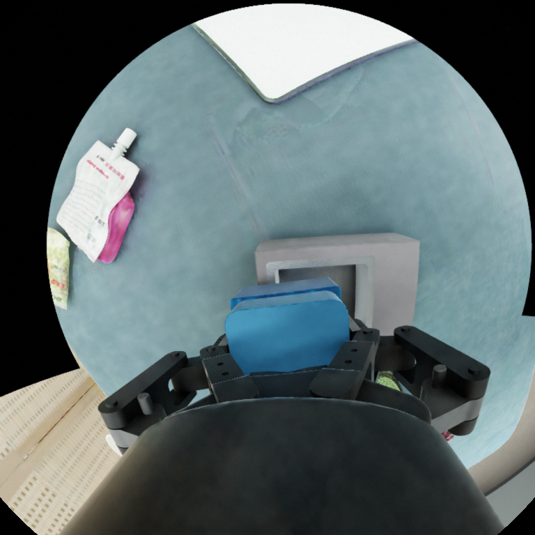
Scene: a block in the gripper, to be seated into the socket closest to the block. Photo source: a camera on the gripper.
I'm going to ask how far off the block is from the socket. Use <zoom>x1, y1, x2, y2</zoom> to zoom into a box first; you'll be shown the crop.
<zoom>200, 200, 450, 450</zoom>
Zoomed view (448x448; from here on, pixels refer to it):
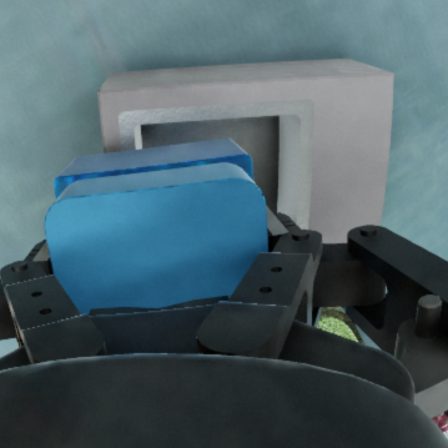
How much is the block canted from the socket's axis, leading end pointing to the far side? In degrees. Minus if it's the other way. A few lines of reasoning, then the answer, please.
If it were straight, the block would be seen about 28° from end-on
It's seen about 19° from end-on
Its rear end leans 28 - 19 = 9° to the near side, so its leading end points to the far side
So: 9
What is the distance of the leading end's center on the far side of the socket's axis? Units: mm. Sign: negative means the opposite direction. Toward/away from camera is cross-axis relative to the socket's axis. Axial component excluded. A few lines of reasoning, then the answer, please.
Leading end at [162, 222], socket at [220, 197]
Gap along the axis ≈ 7.8 mm
Pushed straight in, it lands at [162, 213]
Its miss has a component of 8.4 px to the far side
Scale that way ≈ 2.13 px/mm
Offset = 8.4 / 2.13 = 3.9 mm
So: 3.9
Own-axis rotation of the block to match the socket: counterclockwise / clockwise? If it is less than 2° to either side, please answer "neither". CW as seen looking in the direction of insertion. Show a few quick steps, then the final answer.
Across its leading end, its midline runs from [86, 230] to [238, 212]
Matched to the socket, that would run from [86, 226] to [238, 216]
So it's rolled about 3° counterclockwise
So: clockwise
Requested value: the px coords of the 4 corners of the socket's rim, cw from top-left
[133, 124], [300, 113], [293, 258], [146, 269]
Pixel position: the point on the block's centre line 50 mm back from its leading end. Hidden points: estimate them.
[162, 277]
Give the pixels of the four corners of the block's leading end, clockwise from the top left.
[74, 156], [231, 136], [242, 280], [98, 295]
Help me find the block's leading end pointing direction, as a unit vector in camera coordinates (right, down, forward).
[0.09, -0.10, 0.99]
